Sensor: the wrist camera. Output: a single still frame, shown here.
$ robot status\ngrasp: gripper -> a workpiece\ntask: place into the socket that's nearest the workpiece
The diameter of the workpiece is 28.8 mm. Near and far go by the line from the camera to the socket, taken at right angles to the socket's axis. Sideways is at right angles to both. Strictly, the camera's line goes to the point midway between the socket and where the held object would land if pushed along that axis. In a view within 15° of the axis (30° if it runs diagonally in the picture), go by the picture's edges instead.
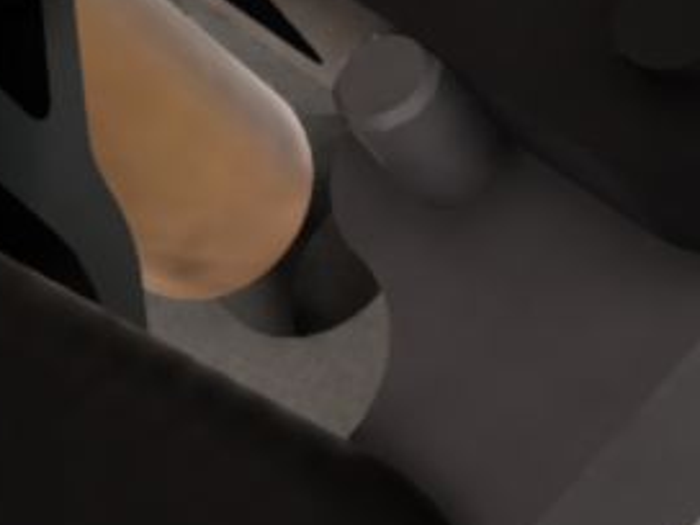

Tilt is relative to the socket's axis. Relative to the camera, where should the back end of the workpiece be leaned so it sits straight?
Away from the camera

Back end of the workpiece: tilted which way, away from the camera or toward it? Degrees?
Toward the camera, 10°

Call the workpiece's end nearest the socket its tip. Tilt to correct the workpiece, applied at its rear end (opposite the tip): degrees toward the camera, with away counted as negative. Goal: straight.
-10°

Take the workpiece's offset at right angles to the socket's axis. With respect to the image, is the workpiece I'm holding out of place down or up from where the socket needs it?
down

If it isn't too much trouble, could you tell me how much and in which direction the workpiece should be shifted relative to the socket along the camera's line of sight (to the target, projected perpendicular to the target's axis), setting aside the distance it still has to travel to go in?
3.5 mm away from the camera

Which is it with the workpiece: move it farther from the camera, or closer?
Move it farther from the camera, 3.5 mm.
